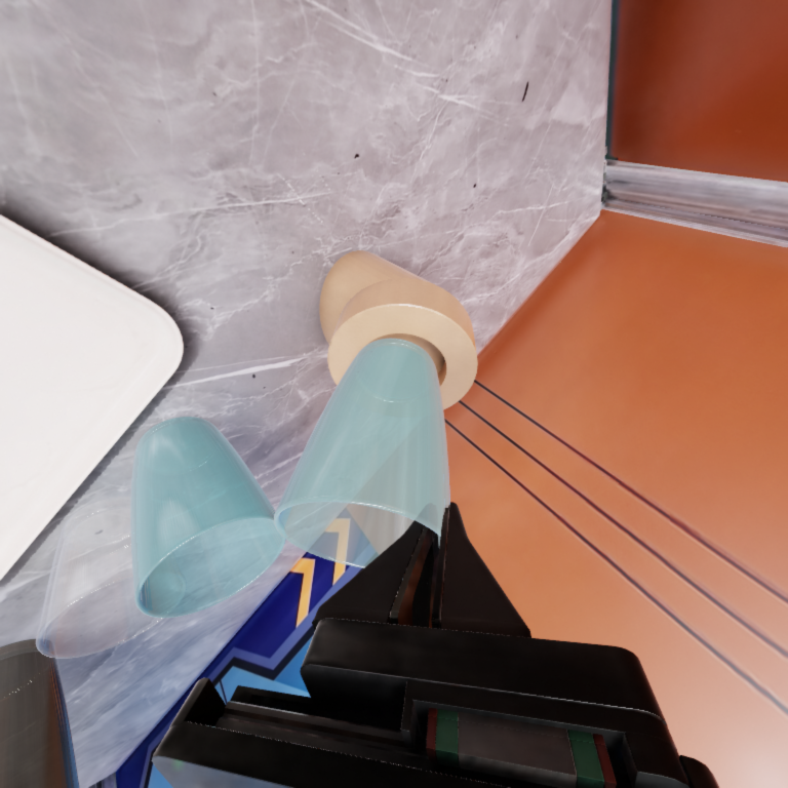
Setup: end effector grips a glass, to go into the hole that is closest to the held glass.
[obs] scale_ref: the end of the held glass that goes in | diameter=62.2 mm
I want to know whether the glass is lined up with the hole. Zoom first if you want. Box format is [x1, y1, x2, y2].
[240, 230, 590, 580]
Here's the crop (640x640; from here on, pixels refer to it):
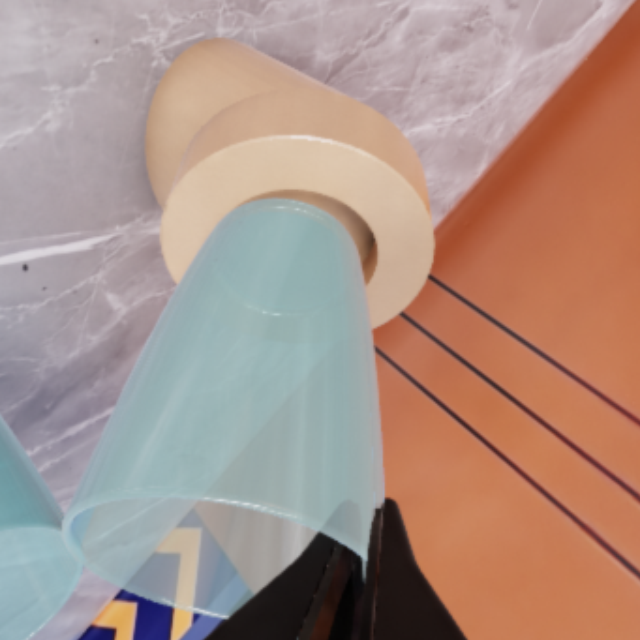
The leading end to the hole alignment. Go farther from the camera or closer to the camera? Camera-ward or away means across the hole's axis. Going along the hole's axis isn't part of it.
farther
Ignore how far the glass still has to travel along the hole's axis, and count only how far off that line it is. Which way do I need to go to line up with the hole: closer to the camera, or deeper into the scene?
Deeper into the scene.
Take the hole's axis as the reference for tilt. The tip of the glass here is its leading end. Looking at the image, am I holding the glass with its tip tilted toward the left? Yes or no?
No
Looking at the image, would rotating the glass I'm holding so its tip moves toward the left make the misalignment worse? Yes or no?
No
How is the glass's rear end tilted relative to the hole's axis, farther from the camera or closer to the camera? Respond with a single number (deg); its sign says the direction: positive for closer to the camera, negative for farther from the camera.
-1
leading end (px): x=283, y=257
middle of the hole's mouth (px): x=295, y=257
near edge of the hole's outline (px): x=302, y=190
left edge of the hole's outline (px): x=213, y=248
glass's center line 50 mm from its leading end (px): x=262, y=362
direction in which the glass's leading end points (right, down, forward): [0.14, -0.72, 0.68]
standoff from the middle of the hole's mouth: 9.4 mm
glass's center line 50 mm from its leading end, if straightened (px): x=271, y=363
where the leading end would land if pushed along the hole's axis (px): x=285, y=241
